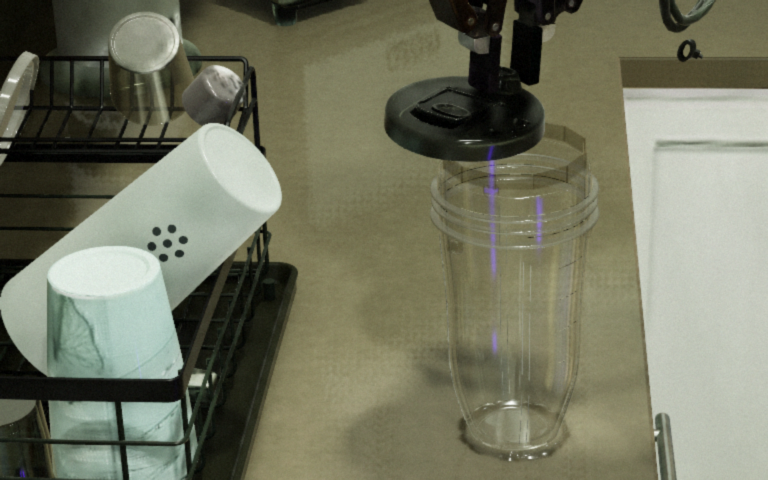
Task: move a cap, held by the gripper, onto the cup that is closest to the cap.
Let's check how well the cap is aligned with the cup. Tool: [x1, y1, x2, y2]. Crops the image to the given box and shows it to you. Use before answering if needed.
[230, 0, 700, 470]
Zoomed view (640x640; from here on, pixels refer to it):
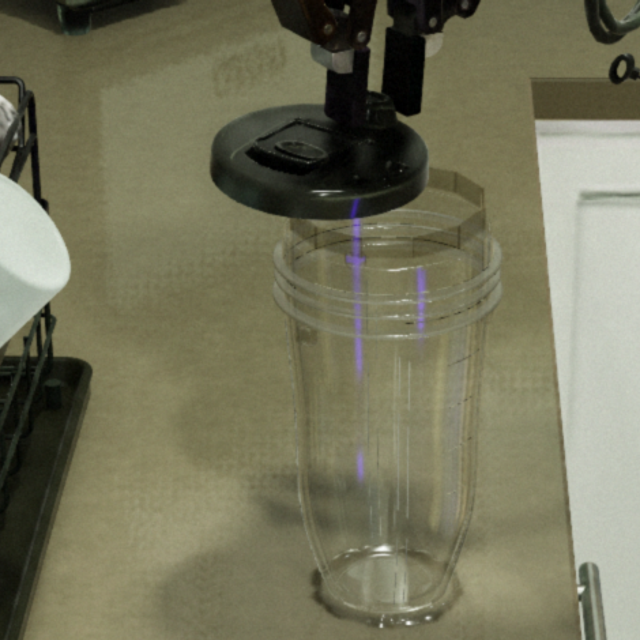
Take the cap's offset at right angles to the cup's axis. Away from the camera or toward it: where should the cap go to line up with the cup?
Toward it
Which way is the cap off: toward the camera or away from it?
Away from the camera, 6.9 mm.
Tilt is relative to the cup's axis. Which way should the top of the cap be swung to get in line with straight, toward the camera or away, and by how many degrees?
Away from the camera, 3°
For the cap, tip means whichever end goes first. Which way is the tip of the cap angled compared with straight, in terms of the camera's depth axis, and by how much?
Away from the camera, 3°
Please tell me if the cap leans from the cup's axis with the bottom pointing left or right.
Left
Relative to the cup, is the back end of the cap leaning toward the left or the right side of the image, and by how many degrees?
Toward the right side, 3 degrees
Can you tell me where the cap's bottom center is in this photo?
(318, 172)
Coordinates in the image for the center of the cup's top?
(387, 198)
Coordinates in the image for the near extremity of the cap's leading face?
(317, 221)
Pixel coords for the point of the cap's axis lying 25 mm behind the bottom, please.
(321, 121)
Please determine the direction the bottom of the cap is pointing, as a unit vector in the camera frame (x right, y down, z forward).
[-0.01, 0.88, 0.48]
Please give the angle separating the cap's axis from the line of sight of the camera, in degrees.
65 degrees
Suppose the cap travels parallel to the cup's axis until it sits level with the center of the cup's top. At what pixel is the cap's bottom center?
(319, 193)
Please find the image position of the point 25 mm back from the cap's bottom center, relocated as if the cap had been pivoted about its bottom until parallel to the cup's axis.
(318, 120)
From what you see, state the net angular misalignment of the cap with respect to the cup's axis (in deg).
4 degrees
